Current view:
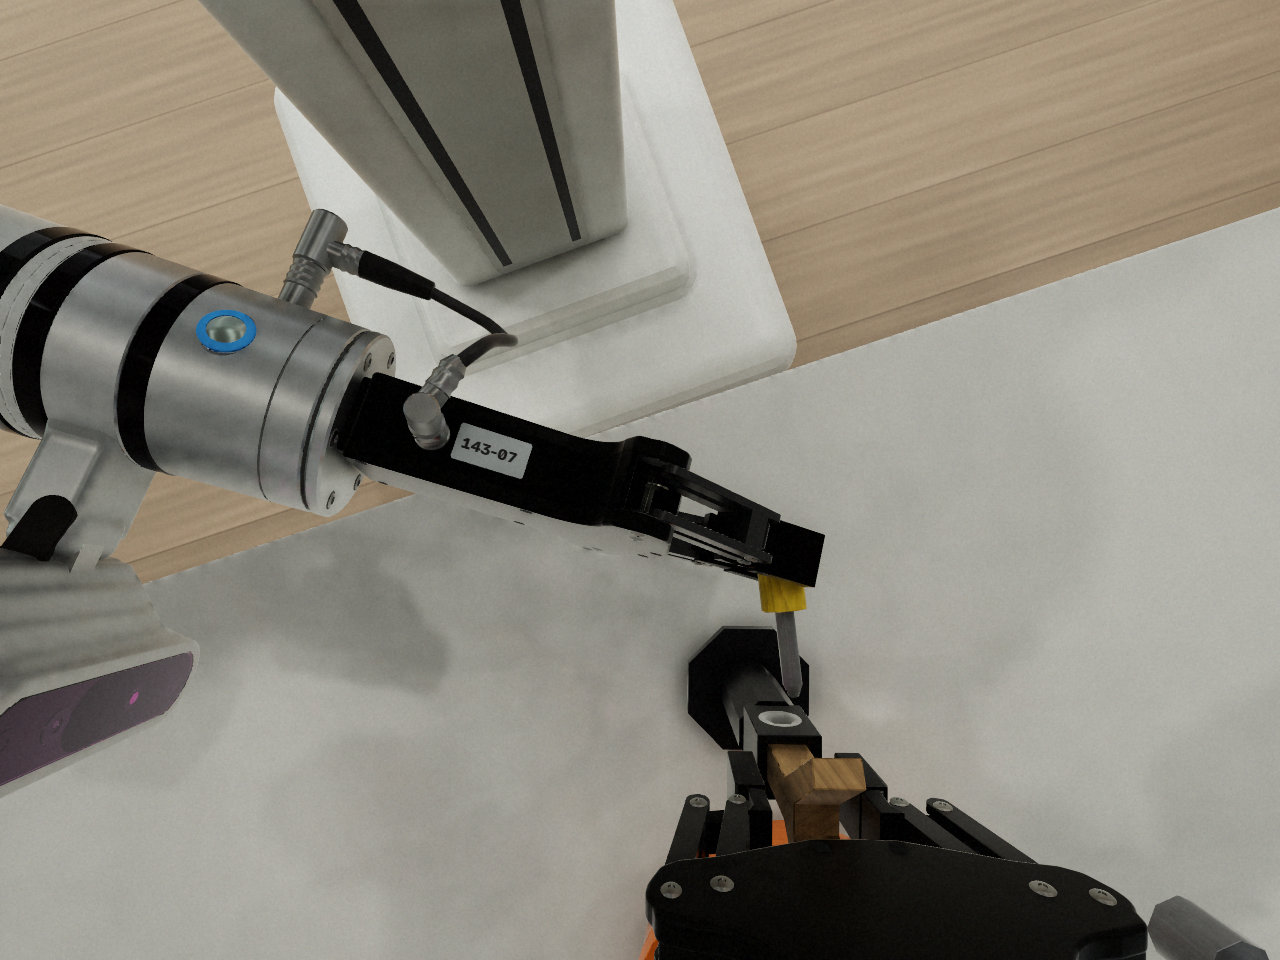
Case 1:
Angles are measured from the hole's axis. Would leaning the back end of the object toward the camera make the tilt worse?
No

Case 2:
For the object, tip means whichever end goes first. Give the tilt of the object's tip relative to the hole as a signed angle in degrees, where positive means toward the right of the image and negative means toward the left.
+7°

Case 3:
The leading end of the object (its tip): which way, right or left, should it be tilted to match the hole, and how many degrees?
Left, 7°

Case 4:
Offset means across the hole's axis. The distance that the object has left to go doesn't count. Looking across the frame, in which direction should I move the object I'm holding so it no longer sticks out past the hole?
To the left.

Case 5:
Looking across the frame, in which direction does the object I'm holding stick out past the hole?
To the right.
